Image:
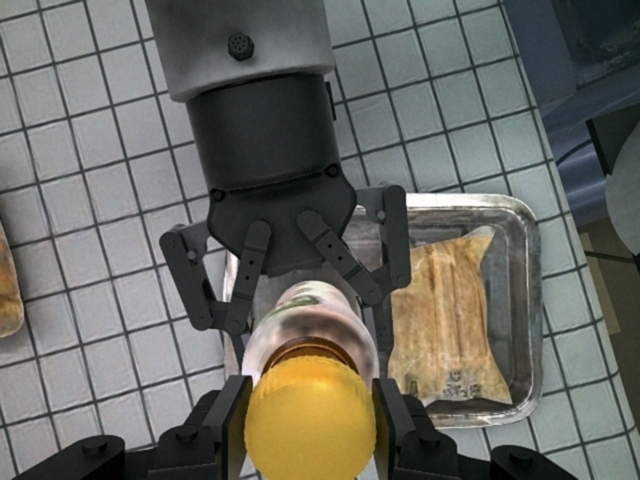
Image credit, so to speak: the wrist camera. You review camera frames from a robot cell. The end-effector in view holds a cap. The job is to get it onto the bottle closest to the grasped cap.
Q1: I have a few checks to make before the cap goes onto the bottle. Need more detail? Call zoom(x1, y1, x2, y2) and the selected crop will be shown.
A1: zoom(220, 270, 430, 480)
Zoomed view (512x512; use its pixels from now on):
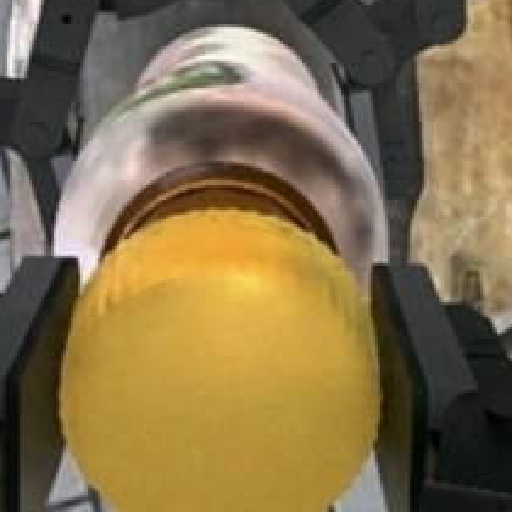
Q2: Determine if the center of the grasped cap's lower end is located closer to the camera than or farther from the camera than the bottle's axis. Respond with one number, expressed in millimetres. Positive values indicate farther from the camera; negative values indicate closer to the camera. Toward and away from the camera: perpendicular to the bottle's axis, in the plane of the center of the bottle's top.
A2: -3.2
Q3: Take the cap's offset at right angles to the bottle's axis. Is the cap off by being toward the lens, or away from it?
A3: Toward the lens, 3.2 mm.
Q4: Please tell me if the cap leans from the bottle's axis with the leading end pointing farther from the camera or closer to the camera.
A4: closer
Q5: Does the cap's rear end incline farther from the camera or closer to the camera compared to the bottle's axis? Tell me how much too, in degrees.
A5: farther, 16 degrees
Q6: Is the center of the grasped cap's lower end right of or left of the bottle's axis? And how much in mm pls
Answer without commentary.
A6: right, 0.7 mm
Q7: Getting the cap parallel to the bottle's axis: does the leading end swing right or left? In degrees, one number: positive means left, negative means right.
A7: 0
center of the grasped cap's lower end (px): (222, 346)
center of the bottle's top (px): (218, 316)
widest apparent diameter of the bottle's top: 229 px
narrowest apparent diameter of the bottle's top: 222 px
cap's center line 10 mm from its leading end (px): (220, 395)
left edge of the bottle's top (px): (104, 313)
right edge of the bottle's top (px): (331, 319)
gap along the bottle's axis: 23.4 mm
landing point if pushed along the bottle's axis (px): (223, 294)
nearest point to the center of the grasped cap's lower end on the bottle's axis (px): (216, 371)
